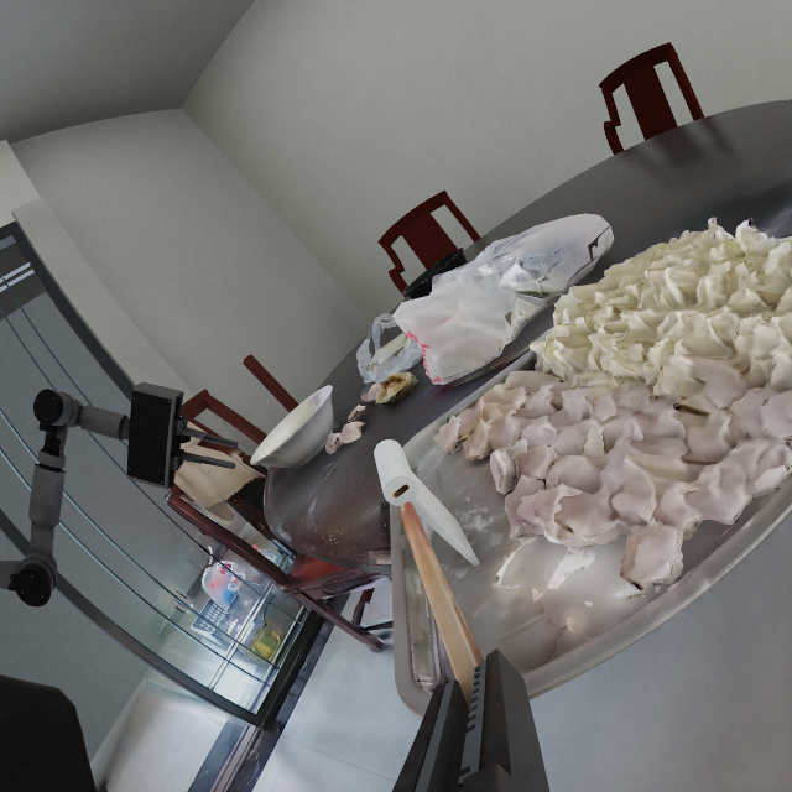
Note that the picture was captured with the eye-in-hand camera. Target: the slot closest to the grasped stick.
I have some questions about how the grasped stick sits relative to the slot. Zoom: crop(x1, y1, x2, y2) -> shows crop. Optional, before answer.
crop(340, 460, 470, 590)
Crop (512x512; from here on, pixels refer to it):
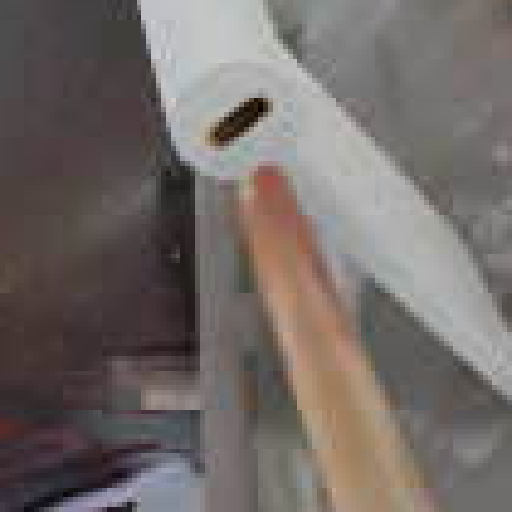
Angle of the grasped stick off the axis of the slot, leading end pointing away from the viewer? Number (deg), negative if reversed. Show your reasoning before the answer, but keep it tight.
If it were straight, the grasped stick would be seen about 32° from end-on
It's seen about 32° from end-on
Its tail end leans 32 - 32 = 0°
=> 0
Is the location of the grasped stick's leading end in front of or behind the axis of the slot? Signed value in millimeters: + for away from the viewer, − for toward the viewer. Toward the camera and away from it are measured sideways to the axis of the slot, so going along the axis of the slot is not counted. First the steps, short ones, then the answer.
Leading end at [255, 178], slot at [238, 121]
Gap along the axis ≈ 8.1 mm
Pushed straight in, it lands at [244, 145]
Its miss has a component of 24.7 px away from the viewer
Scale that way ≈ 7.13 px/mm
Offset = 24.7 / 7.13 = 3.5 mm
=> 3.5
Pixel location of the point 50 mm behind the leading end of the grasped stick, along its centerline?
[359, 448]
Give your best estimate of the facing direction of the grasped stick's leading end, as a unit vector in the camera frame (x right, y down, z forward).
[-0.17, -0.25, 0.95]
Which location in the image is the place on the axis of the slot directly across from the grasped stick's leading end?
[249, 153]
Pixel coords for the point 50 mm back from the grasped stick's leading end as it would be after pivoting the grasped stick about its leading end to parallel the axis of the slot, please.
[345, 448]
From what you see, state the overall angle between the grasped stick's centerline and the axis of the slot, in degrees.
2 degrees
